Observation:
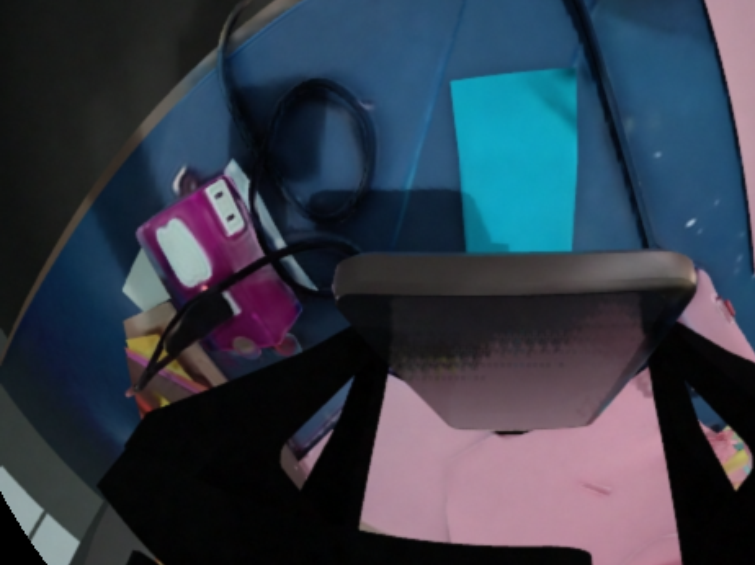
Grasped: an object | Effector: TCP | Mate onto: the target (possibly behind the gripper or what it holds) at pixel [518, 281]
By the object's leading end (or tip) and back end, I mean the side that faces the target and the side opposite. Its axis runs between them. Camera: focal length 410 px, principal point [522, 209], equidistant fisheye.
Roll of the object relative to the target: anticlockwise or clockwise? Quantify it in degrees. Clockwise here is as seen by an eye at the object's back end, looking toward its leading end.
0 degrees
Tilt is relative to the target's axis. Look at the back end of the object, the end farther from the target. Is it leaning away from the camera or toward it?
Away
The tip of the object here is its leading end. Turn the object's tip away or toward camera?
away
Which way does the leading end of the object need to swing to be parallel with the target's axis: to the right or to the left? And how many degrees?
1 degree right
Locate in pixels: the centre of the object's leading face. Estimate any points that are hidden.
[519, 374]
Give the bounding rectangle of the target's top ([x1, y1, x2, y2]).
[450, 71, 579, 411]
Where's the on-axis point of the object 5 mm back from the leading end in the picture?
[519, 387]
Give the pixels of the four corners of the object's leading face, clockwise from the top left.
[330, 247], [700, 239], [588, 413], [453, 416]
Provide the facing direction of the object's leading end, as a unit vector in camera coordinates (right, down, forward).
[-0.02, -0.77, 0.64]
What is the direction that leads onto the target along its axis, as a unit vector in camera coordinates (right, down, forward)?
[-0.01, -0.38, 0.92]
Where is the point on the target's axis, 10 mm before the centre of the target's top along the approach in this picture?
[518, 292]
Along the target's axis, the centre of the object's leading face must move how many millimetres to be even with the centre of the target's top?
66.0 mm
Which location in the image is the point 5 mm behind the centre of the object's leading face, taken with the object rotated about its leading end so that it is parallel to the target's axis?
[519, 384]
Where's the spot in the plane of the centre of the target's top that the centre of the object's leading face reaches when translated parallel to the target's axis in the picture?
[518, 281]
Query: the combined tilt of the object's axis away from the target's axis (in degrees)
28
